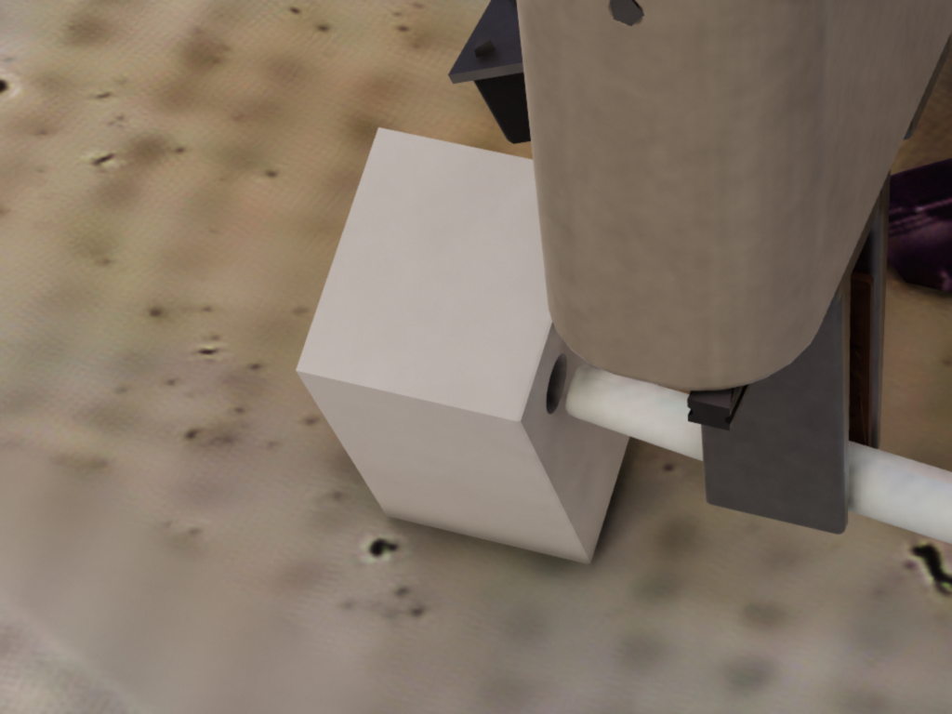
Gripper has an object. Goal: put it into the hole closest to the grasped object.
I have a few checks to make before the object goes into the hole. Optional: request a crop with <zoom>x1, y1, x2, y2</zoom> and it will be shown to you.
<zoom>500, 270, 720, 490</zoom>
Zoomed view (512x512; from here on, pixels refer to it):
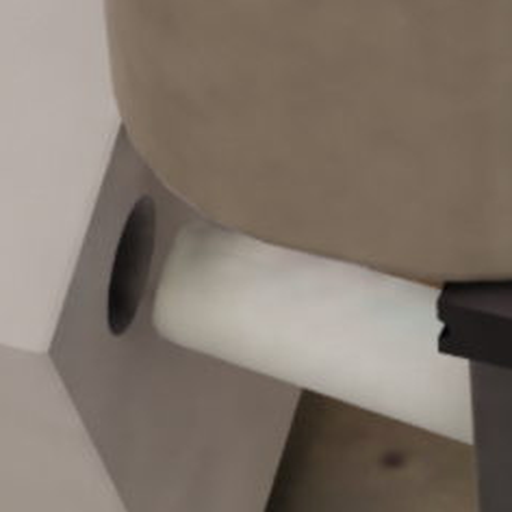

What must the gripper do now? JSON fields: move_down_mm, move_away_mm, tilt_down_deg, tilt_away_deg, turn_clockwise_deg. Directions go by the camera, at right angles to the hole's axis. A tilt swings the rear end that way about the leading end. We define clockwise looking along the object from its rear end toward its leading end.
{"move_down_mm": -0.2, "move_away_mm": -1.5, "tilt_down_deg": -4, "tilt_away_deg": -5, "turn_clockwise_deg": 0}

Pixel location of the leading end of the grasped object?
x=166, y=275

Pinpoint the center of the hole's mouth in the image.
x=131, y=265

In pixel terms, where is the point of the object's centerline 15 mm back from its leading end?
x=341, y=329

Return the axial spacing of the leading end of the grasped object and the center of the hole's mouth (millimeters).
2.7 mm

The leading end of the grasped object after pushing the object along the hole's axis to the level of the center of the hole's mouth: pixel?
x=135, y=268

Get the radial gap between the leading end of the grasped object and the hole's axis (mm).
1.5 mm
